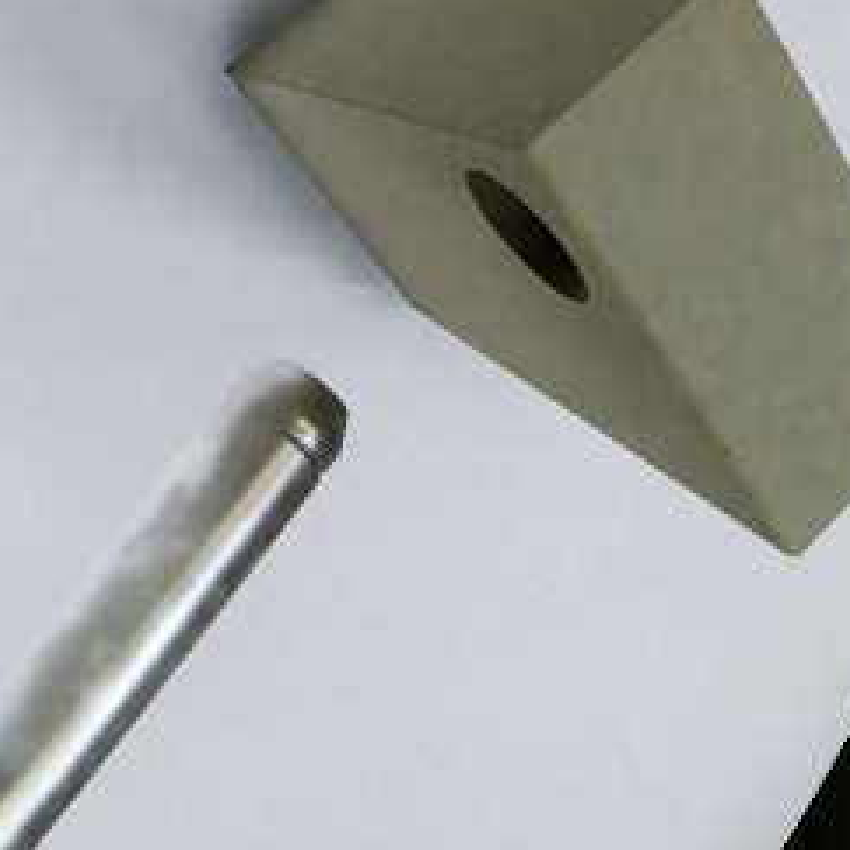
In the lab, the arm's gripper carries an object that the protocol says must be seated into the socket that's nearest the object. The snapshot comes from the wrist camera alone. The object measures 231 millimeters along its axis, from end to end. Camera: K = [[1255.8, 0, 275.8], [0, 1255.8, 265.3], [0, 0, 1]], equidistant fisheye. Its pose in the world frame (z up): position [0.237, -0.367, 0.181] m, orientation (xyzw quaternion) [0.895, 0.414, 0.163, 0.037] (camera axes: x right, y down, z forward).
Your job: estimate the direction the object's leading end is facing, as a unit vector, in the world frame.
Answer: [-0.08, 0.94, -0.34]
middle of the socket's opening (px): [526, 236]
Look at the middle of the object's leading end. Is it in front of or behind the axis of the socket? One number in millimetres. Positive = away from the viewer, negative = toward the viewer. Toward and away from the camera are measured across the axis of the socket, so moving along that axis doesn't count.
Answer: 0.5
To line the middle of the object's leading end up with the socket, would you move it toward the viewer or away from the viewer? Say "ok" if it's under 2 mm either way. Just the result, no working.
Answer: ok
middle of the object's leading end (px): [316, 378]
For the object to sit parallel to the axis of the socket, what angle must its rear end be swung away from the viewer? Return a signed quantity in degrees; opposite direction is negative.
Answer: 16
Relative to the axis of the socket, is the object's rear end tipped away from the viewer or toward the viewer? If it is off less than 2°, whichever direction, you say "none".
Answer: toward
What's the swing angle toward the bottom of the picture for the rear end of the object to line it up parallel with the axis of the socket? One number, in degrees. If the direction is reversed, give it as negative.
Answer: -12
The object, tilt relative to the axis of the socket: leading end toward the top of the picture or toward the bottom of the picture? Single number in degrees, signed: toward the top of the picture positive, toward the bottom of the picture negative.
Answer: 12
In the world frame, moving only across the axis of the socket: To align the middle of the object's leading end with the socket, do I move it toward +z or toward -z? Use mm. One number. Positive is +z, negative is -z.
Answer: 1.6
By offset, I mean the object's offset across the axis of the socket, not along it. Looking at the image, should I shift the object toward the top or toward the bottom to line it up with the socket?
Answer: Shift it toward the bottom of the image.
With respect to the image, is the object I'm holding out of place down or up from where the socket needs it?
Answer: up
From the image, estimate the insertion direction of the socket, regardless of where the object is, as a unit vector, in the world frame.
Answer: [0.00, 1.00, 0.00]
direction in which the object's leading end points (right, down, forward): [0.57, -0.74, 0.36]
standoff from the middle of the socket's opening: 21.7 mm
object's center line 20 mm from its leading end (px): [177, 566]
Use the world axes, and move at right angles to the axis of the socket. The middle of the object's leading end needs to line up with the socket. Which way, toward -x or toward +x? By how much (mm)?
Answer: 2.4 mm +x
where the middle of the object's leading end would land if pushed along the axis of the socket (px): [503, 213]
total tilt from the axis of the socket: 20°
